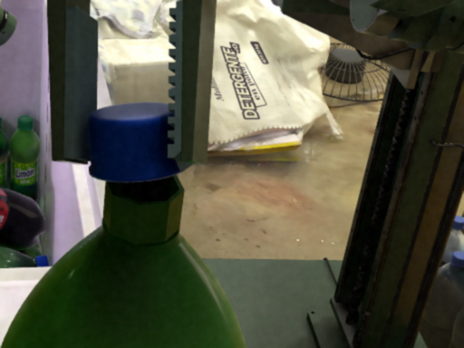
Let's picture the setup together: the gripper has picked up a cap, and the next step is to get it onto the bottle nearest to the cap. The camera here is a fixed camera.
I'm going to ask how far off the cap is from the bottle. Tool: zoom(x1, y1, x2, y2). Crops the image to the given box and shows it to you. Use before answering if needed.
zoom(110, 90, 260, 240)
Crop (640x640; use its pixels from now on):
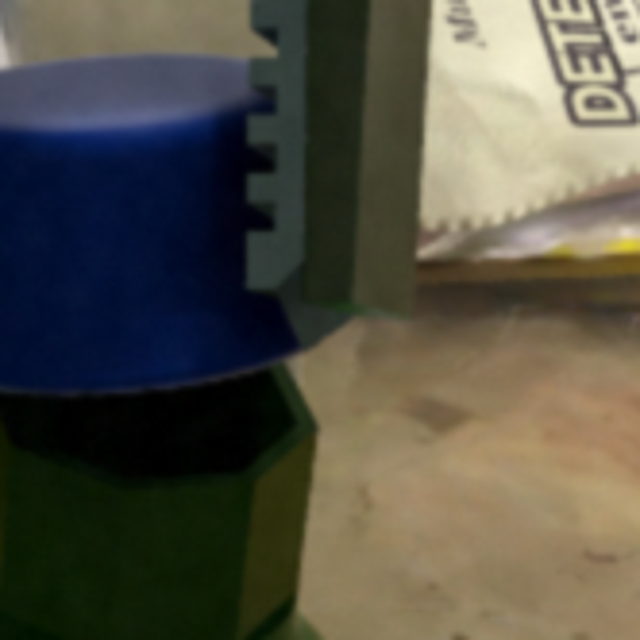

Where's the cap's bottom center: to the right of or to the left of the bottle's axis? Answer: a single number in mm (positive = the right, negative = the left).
-2.4

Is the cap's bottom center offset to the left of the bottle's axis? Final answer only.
yes

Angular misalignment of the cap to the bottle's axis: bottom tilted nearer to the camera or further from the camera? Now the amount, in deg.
nearer, 15°

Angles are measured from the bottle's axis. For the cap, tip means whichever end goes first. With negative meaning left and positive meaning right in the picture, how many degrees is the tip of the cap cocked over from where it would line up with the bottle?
10°

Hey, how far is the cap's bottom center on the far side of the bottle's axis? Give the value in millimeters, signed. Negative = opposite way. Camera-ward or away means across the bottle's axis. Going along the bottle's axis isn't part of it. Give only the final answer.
0.6
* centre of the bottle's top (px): (151, 401)
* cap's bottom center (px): (125, 332)
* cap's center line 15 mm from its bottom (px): (108, 136)
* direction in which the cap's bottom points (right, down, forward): [0.05, 0.96, 0.28]
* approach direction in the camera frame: [-0.14, 0.85, 0.50]
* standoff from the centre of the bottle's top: 5.4 mm
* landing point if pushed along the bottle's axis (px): (119, 393)
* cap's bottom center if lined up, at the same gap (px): (157, 339)
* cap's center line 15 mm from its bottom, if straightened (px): (142, 154)
